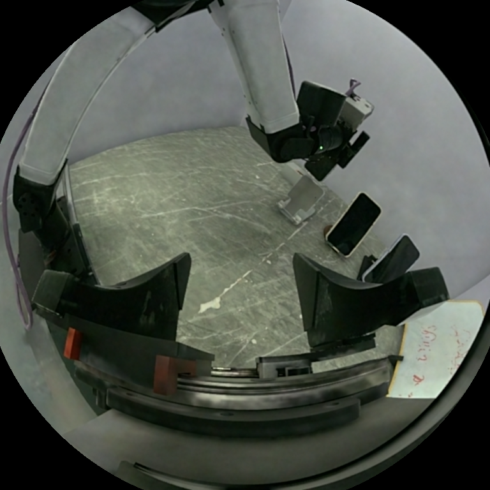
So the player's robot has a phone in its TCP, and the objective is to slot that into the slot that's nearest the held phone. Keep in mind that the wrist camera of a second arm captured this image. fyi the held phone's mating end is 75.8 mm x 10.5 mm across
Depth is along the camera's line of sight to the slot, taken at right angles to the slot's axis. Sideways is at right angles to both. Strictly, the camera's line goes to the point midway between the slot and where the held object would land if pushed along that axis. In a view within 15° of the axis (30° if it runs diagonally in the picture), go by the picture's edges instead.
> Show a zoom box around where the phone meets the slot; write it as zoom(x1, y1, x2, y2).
zoom(260, 120, 360, 220)
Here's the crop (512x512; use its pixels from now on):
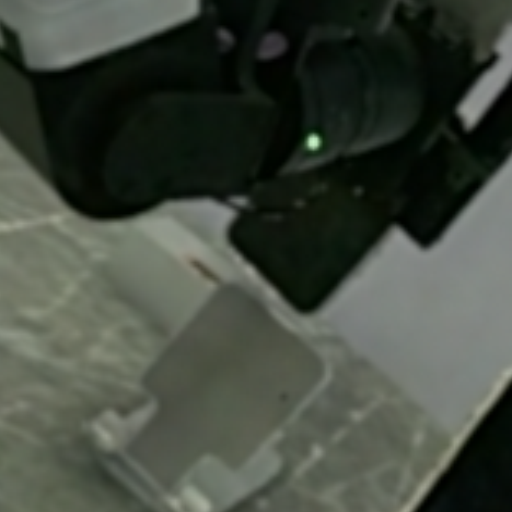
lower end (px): (261, 283)
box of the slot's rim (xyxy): [187, 259, 297, 348]
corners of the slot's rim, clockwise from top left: (187, 261), (196, 259), (297, 344), (289, 348)
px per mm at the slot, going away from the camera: 0.7
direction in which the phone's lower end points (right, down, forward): [-0.37, 0.48, 0.80]
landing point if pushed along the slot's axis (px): (247, 304)
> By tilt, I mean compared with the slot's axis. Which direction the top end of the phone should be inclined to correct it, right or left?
It should be inclined to the left.
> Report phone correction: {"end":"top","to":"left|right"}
{"end":"top","to":"left"}
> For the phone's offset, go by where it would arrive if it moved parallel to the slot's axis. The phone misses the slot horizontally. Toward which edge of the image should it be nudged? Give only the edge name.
left
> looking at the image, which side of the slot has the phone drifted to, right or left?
right
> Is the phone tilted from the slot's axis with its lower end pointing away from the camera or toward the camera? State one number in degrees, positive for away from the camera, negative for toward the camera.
1.4
